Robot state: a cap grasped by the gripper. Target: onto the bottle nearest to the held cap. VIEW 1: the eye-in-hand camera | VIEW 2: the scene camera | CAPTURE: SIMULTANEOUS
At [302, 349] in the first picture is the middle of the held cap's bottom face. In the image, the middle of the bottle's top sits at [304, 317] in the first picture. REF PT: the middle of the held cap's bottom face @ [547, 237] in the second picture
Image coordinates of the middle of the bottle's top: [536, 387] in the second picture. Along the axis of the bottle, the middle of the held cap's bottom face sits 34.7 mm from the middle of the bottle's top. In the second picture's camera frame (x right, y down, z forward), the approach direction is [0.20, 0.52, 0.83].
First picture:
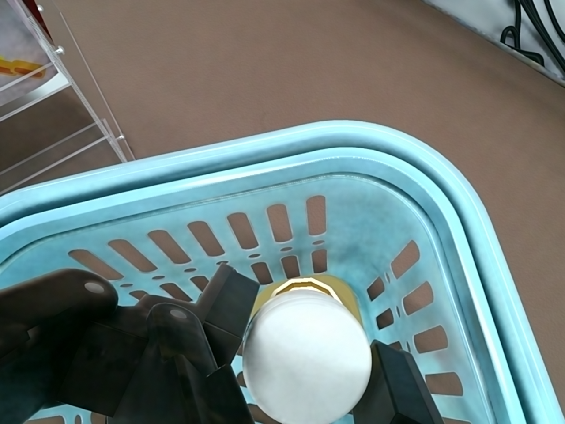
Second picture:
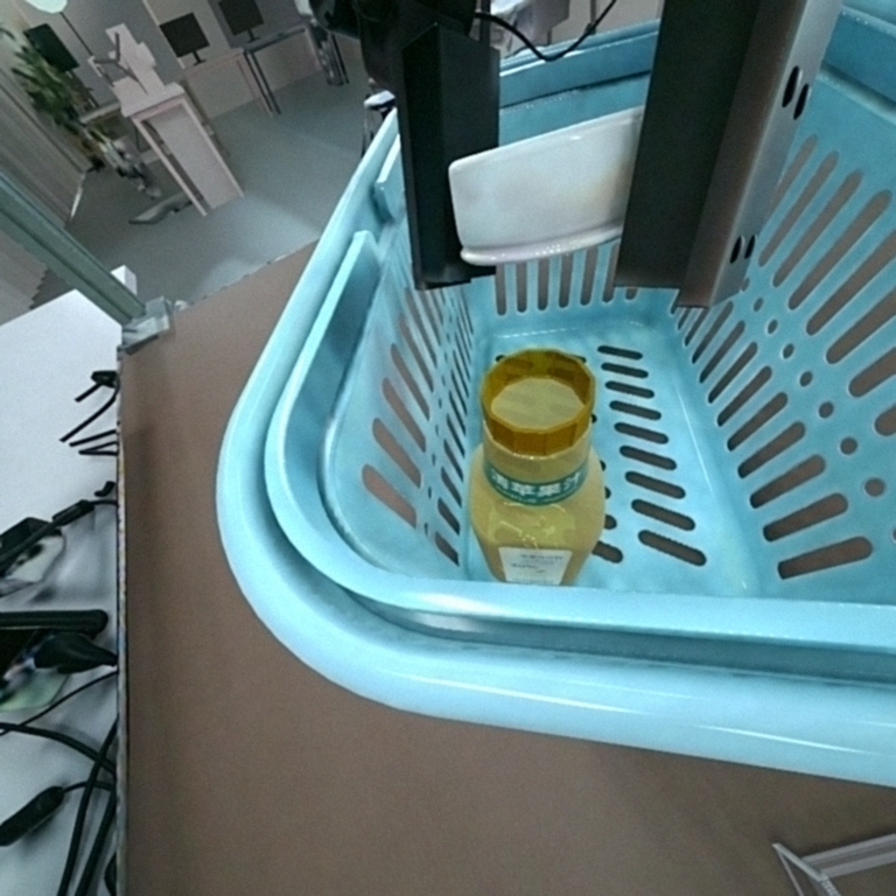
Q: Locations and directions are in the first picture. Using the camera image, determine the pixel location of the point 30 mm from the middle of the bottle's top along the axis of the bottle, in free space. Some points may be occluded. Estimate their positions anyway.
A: [301, 308]
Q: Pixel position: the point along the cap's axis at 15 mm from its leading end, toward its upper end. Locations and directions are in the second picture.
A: [544, 149]
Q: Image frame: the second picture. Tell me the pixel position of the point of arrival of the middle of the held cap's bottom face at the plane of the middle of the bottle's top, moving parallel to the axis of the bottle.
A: [541, 353]
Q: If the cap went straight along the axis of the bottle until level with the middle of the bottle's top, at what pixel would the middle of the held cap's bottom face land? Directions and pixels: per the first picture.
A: [305, 353]
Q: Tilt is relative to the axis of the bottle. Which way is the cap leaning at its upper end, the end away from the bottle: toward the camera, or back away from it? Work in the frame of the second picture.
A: Back away from it
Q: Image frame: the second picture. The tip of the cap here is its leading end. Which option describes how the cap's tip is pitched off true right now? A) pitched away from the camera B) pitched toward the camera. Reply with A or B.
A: B
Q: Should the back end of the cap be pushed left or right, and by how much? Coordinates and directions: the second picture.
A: Right, 5°
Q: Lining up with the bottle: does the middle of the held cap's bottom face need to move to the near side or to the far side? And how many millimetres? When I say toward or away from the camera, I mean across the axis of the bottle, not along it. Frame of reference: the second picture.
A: near side, 13.8 mm
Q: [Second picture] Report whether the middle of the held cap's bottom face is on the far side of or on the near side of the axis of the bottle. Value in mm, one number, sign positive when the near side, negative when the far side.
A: -13.8
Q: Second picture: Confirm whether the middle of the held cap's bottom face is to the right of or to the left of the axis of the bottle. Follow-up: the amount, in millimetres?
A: right, 1.2 mm
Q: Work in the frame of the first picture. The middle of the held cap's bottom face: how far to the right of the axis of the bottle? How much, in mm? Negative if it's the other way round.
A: 0.4
